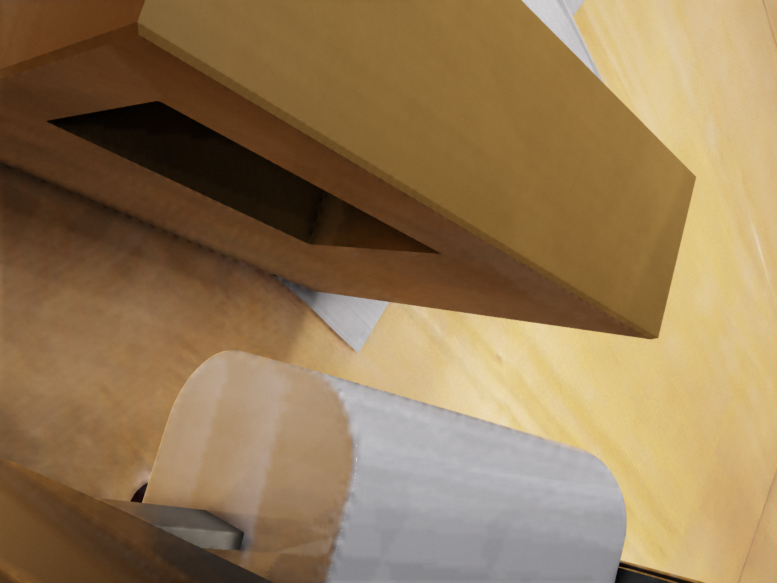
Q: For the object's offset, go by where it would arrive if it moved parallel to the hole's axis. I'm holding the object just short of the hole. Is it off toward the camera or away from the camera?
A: It's off toward the camera.
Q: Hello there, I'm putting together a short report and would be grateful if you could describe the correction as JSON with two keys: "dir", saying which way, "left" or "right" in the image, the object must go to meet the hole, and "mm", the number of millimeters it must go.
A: {"dir": "left", "mm": 25.9}
